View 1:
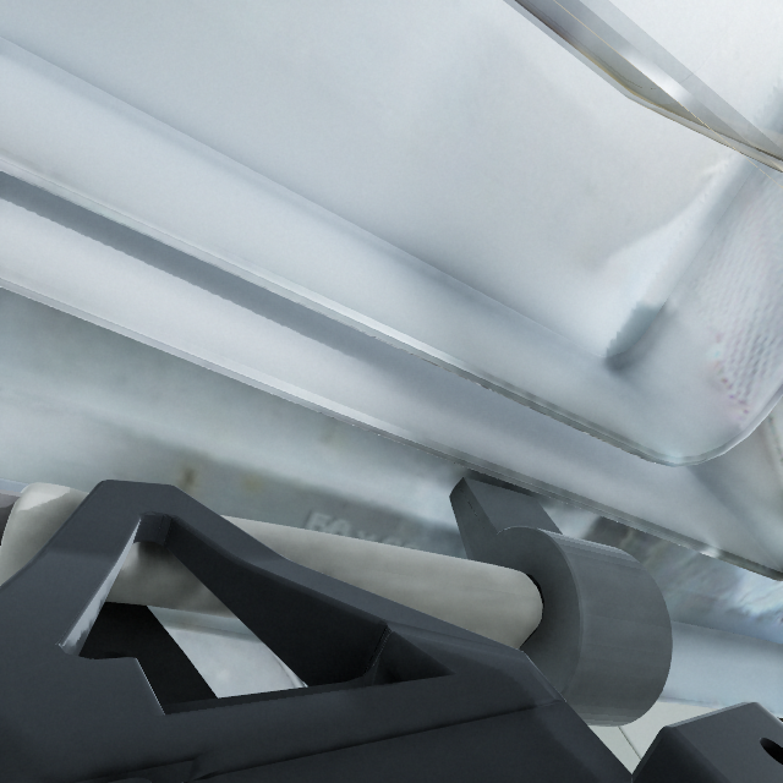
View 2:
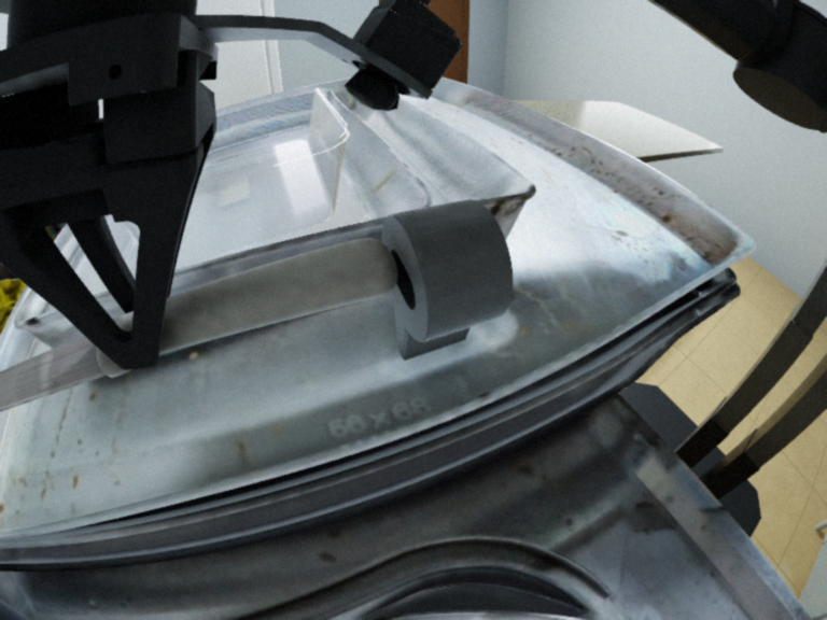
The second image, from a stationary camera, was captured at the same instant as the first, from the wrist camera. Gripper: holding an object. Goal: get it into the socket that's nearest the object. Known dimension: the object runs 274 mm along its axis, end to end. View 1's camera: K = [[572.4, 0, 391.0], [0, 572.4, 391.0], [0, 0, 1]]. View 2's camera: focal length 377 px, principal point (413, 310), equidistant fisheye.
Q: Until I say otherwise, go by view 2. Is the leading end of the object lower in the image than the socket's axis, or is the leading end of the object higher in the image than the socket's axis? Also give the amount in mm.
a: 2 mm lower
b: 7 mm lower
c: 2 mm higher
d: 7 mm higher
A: d
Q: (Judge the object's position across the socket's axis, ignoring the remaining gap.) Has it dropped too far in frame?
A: No
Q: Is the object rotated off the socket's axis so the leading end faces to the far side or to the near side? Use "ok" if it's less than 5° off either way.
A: ok
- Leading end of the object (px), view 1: (524, 619)
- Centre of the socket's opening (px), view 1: (511, 616)
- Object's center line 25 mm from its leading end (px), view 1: (445, 606)
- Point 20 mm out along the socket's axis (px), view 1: (452, 607)
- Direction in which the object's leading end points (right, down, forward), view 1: [0.87, 0.29, 0.41]
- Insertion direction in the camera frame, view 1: [0.86, 0.29, 0.42]
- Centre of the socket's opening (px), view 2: (402, 279)
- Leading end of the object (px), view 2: (392, 261)
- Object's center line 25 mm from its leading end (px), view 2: (328, 279)
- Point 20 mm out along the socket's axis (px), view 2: (351, 292)
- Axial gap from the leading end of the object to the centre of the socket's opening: 2 mm
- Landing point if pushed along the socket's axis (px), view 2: (397, 260)
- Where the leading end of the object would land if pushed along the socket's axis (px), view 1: (530, 619)
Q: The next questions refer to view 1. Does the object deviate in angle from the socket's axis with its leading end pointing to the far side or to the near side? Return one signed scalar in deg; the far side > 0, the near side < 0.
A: -1
